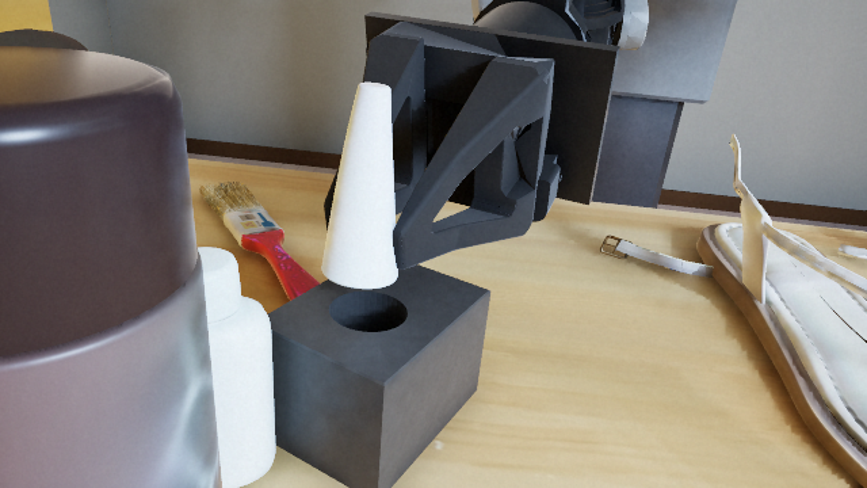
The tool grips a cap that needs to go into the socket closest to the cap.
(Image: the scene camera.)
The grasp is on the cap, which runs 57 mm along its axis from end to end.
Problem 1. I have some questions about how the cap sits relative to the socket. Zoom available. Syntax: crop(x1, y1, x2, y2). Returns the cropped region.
crop(150, 20, 540, 410)
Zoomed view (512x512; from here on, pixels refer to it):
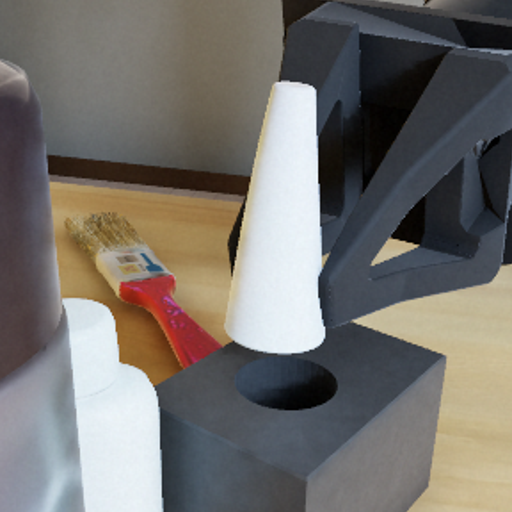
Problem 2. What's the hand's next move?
Swing the cap's top 2° left and 4° closer to the camera, pivoting on its bottom. Shift the cap 3.1 mm right and 5.2 mm closer to the camera. Then slide it straight in.
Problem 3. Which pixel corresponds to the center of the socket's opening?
[286, 382]
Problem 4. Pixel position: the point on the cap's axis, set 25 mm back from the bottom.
[282, 230]
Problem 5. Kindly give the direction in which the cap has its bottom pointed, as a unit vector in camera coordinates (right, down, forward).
[-0.12, 0.93, 0.36]
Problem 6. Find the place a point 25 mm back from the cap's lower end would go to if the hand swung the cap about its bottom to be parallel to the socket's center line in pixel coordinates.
[278, 233]
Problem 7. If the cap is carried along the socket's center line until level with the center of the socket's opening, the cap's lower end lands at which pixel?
[273, 370]
